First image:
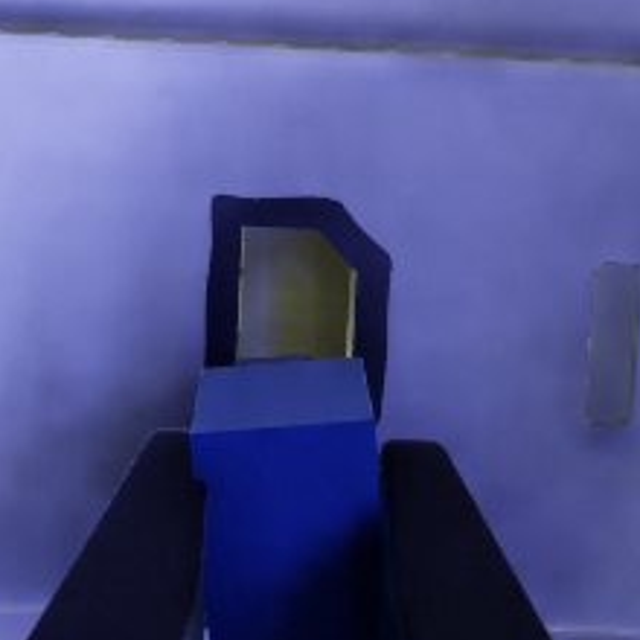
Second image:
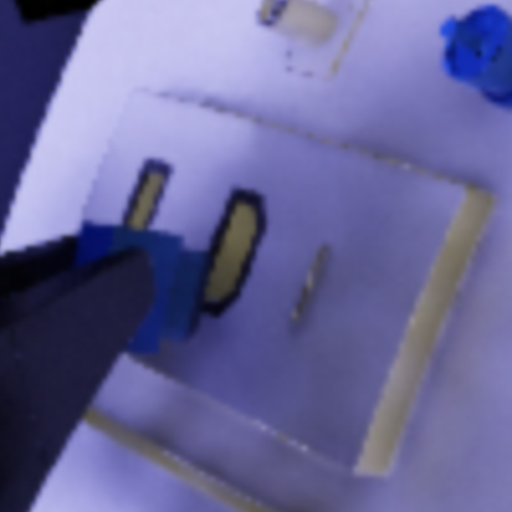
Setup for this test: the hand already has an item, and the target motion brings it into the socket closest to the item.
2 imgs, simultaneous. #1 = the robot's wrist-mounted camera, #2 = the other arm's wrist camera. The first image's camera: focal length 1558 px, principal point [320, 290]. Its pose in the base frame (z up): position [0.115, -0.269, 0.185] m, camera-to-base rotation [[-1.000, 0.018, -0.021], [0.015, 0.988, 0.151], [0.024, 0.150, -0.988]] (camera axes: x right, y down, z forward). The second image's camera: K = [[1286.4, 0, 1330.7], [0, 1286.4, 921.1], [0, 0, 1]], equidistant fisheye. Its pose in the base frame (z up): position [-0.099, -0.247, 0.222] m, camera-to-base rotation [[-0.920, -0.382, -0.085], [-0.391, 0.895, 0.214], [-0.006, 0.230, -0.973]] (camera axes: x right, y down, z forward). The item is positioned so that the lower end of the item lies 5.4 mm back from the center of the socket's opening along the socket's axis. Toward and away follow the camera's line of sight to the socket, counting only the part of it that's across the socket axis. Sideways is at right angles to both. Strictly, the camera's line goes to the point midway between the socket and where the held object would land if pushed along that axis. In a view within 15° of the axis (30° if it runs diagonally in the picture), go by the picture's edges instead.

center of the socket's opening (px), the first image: [295, 336]
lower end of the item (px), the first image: [290, 451]
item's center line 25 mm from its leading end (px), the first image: [293, 567]
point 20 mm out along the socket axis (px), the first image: [297, 385]
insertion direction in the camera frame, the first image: [-0.02, -0.15, 0.99]
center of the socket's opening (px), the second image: [230, 254]
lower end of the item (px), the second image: [193, 295]
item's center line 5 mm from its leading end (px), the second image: [173, 293]
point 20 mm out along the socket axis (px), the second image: [153, 235]
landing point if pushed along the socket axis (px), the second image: [213, 299]
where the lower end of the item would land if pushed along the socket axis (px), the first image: [290, 435]

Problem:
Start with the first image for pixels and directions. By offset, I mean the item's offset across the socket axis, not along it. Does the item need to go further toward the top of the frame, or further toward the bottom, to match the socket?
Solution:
Further toward the top

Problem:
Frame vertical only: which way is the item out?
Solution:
Toward the bottom

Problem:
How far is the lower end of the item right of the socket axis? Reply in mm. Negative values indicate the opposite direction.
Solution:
-0.5

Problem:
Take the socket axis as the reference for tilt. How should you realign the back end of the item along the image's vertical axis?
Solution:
Tilt it up

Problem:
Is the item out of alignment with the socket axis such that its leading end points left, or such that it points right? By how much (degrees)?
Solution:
0°
